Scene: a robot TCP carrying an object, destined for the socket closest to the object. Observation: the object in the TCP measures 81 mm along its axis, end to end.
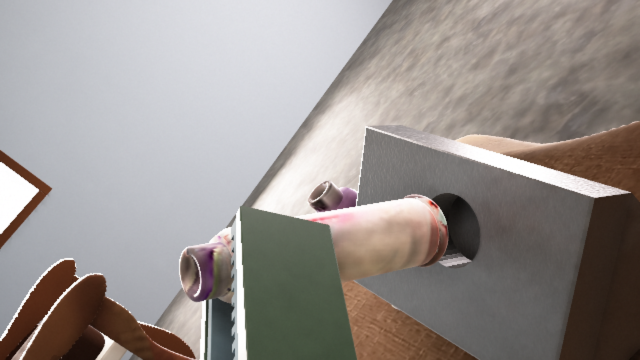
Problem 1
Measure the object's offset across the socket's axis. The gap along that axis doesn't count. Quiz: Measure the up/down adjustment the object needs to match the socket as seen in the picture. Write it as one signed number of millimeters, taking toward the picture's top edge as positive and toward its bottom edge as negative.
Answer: -2 mm
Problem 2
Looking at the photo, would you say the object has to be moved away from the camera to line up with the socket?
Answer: Yes
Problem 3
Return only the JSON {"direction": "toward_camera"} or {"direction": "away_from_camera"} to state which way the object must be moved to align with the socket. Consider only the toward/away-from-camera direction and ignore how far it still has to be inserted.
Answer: {"direction": "away_from_camera"}
